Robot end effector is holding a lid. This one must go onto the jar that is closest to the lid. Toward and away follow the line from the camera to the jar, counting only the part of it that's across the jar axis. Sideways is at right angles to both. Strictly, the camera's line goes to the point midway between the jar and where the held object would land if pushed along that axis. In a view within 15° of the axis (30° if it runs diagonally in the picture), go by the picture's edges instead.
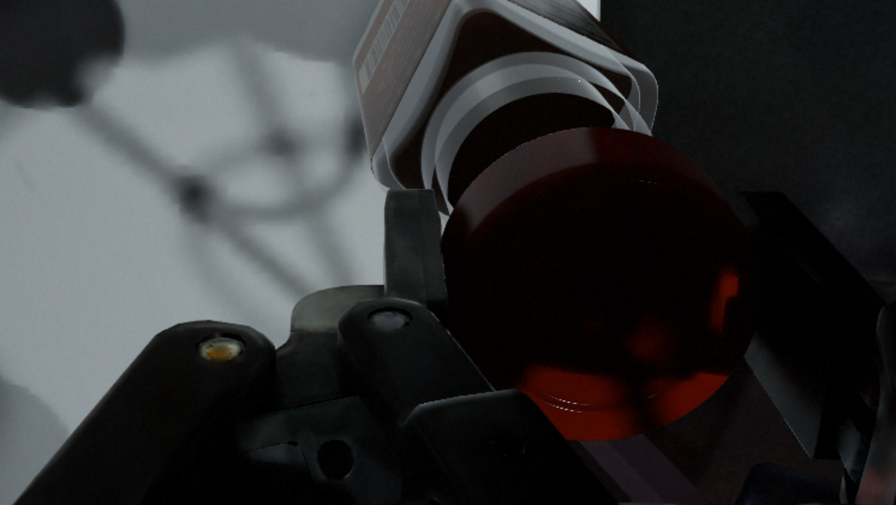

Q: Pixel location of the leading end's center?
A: (585, 265)

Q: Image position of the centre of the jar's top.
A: (546, 189)

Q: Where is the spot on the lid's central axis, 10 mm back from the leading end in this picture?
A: (598, 299)

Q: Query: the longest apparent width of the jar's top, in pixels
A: 234 px

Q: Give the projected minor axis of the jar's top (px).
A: 210 px

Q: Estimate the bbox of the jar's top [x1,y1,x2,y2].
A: [431, 77, 661, 292]

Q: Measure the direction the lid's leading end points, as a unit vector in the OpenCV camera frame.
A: [-0.01, -0.37, 0.93]

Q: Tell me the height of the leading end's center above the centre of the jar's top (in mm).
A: 20.2 mm

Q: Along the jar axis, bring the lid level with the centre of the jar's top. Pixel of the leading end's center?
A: (555, 211)

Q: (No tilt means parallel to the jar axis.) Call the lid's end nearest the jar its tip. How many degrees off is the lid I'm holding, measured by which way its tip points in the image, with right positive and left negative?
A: 3°

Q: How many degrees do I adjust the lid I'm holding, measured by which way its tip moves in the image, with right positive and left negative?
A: -3°

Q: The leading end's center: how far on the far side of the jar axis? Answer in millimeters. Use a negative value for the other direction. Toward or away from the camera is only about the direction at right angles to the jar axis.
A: 4.3

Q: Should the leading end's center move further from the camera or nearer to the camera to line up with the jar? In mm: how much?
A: Nearer, 4.3 mm
